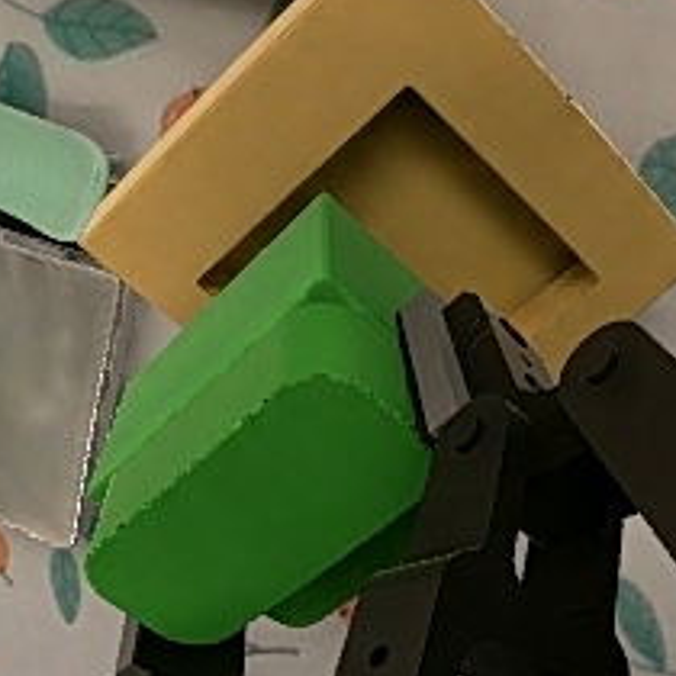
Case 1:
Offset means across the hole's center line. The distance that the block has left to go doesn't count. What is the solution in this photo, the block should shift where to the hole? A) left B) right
B
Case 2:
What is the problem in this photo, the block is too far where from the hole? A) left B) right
A
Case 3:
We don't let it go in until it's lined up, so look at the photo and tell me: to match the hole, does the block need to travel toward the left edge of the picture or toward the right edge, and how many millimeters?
Toward the right edge, 17.4 mm
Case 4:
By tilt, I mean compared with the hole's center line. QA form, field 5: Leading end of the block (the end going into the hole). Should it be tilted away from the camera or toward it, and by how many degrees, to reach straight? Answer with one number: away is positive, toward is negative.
-7°
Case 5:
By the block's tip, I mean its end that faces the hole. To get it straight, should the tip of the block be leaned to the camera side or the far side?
Lean it 7° to the camera side.
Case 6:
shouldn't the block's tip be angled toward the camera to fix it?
yes
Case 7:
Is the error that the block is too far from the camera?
Yes
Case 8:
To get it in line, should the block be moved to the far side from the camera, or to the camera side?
To the camera side, 12.2 mm.
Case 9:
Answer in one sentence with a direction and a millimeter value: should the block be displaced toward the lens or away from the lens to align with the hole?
It should be displaced 12.2 mm toward the lens.
